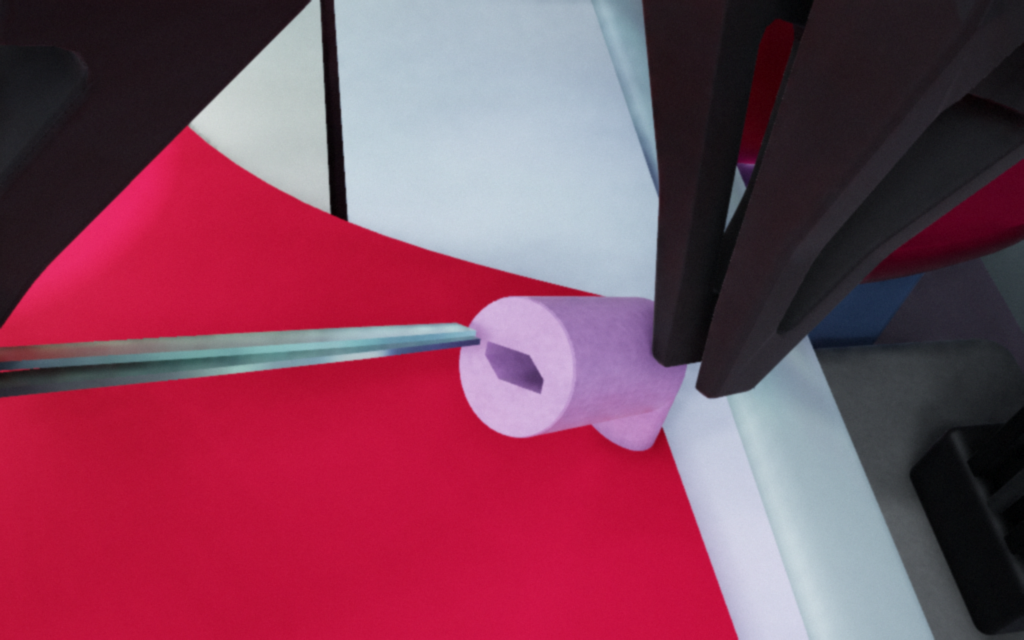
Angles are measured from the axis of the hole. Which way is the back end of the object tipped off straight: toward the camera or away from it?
The back end is tipped away from the camera.
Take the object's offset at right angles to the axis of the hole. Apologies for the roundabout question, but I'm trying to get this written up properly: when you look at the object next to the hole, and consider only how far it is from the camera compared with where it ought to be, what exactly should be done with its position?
Move it closer to the camera
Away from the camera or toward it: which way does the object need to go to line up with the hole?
toward
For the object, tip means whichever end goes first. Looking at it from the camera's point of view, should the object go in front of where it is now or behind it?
front
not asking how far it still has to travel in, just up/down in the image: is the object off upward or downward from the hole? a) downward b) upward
b
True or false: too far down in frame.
False
